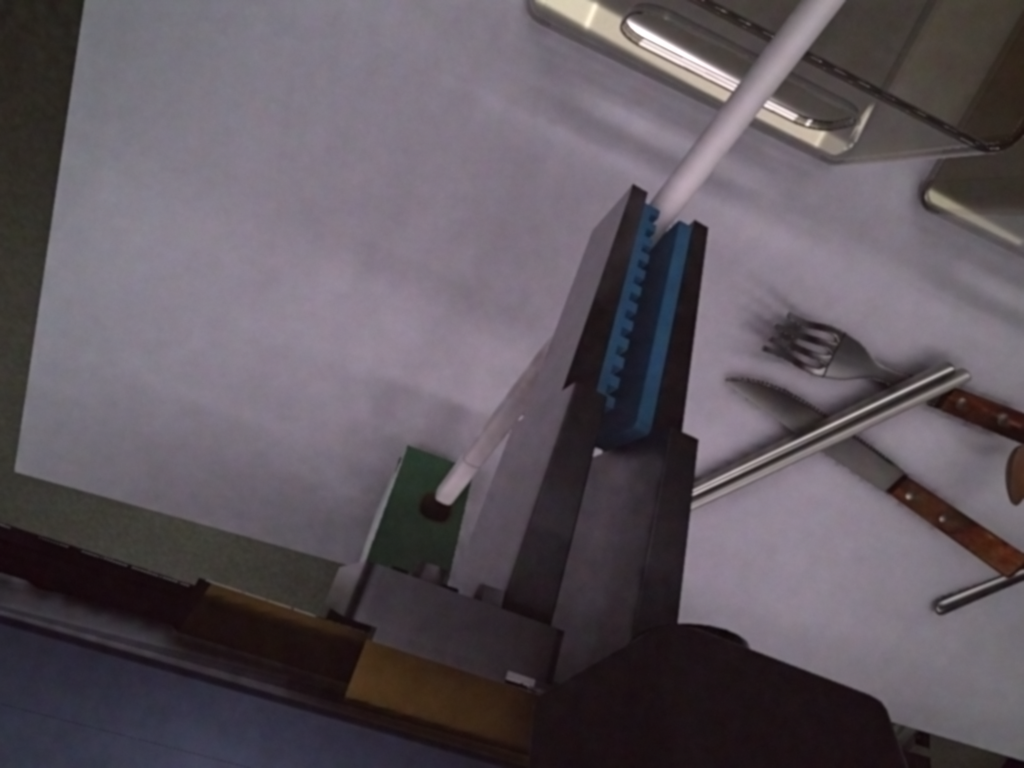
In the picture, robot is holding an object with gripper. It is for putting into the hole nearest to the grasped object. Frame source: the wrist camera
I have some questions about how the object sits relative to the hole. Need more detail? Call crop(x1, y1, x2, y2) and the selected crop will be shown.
crop(360, 420, 490, 550)
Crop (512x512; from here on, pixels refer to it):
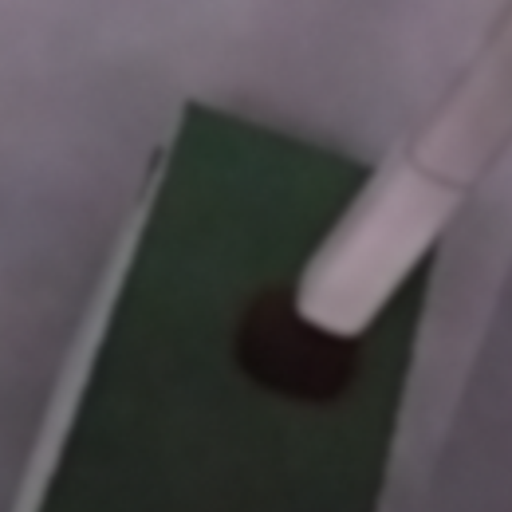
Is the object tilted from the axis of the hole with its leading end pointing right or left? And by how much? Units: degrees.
5° left
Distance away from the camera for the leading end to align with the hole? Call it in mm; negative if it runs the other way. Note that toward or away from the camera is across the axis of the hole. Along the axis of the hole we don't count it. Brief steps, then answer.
Leading end at [331, 301], hole at [298, 344]
Gap along the axis ≈ 15.0 mm
Pushed straight in, it lands at [284, 386]
Its miss has a component of 43.3 px towards the camera
Scale that way ≈ 8.69 px/mm
Offset = 43.3 / 8.69 = 5.0 mm
=> 5.0
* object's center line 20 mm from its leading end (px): [417, 188]
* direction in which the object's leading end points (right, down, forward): [-0.45, 0.62, 0.65]
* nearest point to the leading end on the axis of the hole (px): [346, 259]
